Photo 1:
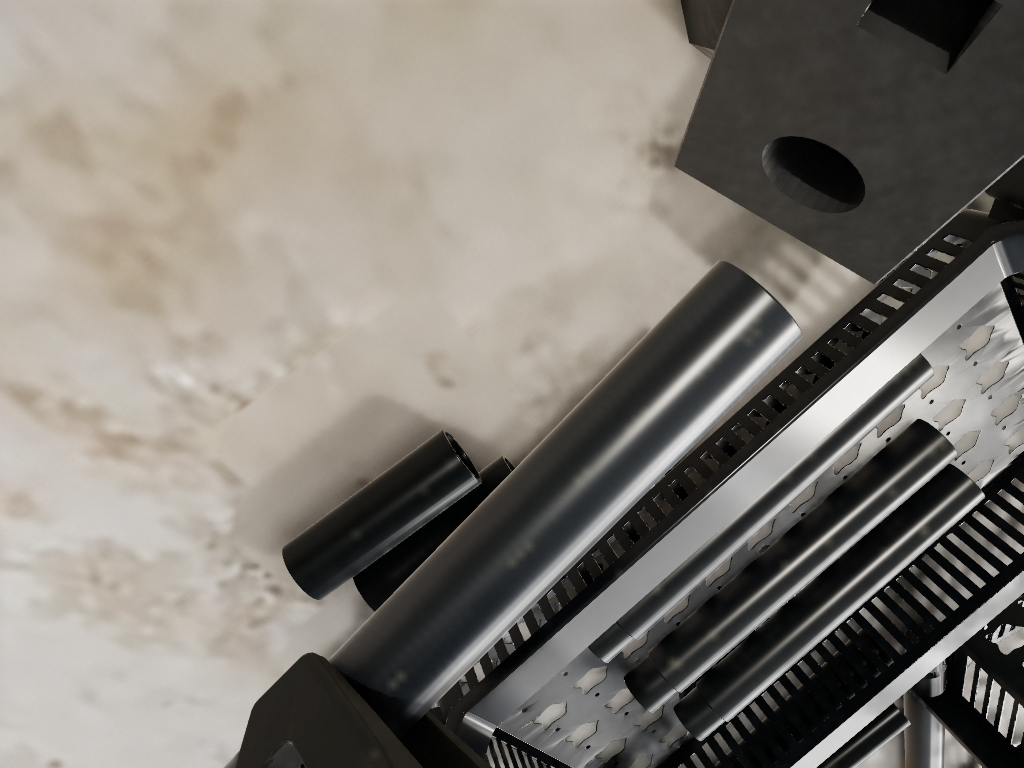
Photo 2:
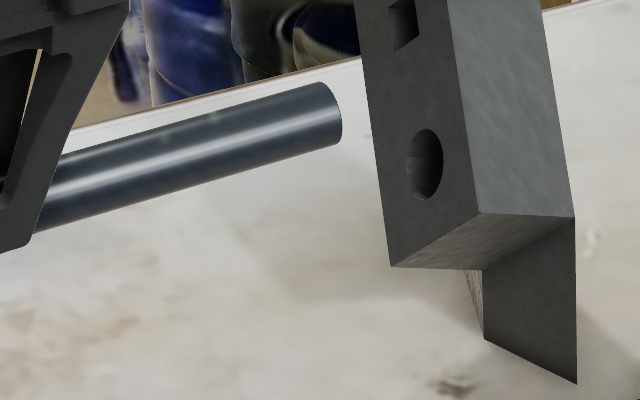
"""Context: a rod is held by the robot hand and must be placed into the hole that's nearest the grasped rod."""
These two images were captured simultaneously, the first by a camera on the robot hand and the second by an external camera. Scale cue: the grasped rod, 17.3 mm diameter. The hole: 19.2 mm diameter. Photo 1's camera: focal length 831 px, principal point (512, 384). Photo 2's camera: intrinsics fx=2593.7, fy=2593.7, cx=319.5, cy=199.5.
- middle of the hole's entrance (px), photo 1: (812, 176)
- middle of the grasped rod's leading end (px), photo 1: (760, 298)
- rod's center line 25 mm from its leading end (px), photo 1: (645, 413)
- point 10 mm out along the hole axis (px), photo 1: (783, 219)
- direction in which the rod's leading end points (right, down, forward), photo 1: [0.69, -0.72, -0.10]
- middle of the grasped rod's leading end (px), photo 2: (327, 112)
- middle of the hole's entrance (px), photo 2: (424, 164)
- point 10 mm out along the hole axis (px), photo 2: (392, 162)
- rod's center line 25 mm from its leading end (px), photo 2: (242, 137)
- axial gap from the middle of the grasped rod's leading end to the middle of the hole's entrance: 30 mm
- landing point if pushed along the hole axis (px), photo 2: (424, 119)
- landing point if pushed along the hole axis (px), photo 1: (854, 151)
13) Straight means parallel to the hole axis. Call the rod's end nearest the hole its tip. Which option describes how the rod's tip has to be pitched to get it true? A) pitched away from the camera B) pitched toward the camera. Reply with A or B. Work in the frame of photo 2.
A
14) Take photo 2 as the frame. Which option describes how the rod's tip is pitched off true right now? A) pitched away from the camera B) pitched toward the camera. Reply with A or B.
B
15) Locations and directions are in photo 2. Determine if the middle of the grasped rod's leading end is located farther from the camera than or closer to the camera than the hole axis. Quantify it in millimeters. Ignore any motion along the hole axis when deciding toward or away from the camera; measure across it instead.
1 mm farther
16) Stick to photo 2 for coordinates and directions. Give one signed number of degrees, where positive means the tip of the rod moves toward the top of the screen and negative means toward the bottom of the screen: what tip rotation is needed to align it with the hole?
-18
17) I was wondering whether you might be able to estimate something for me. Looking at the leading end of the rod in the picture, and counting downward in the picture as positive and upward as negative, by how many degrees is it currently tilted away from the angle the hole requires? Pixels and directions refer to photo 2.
-18°
